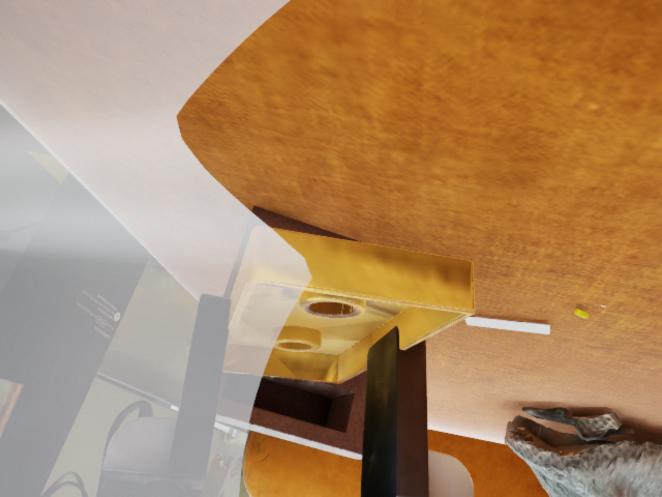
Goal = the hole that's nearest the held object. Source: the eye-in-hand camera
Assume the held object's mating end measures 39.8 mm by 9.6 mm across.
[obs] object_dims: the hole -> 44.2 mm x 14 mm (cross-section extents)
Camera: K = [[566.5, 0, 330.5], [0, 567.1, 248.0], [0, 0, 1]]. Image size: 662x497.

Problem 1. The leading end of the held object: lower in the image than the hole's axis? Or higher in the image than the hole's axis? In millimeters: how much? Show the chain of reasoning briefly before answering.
Leading end at (279, 361), hole at (290, 394)
Gap along the axis ≈ 22.3 mm
Pushed straight in, it lands at (268, 370)
Its miss has a component of 23.9 px up in the image
Scale that way ≈ 3.0 px/mm
Offset = 23.9 / 3.0 = 8.0 mm
So: Higher, 8.0 mm
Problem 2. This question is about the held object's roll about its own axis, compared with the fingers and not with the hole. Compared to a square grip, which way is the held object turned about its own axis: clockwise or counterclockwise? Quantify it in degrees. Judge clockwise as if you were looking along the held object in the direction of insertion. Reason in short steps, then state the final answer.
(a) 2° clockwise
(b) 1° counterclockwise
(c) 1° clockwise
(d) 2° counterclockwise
Across its leading end, its midline runs from (213, 354) to (341, 368)
Square in the fingers, that would run from (214, 352) to (341, 371)
So it's rolled about 2° counterclockwise
So: d
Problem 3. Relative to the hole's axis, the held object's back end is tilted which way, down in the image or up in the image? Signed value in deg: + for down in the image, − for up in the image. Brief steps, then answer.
Leading end at (279, 361)
50 mm back along its center line: (316, 323)
If it were straight, that would be at (316, 333)
The difference has a component of 10.0 px up in the image
At about 4.4 px/mm, that's 10.0 / 4.4 = 2.3 mm
Its back end leans asin(2.3 / 50) = 3° that way, so its leading end points down in the image
So: -3
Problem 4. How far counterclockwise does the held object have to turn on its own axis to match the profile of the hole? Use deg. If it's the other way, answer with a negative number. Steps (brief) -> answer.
Across its leading end, its midline runs from (213, 354) to (341, 368)
Matched to the hole, that would run from (216, 343) to (340, 380)
So it's rolled about 10° counterclockwise
So: -10
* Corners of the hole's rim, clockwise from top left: (233, 356), (355, 392), (345, 433), (220, 397)
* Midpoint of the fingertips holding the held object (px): (310, 324)
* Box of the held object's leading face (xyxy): [211, 339, 342, 384]
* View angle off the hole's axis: 11°
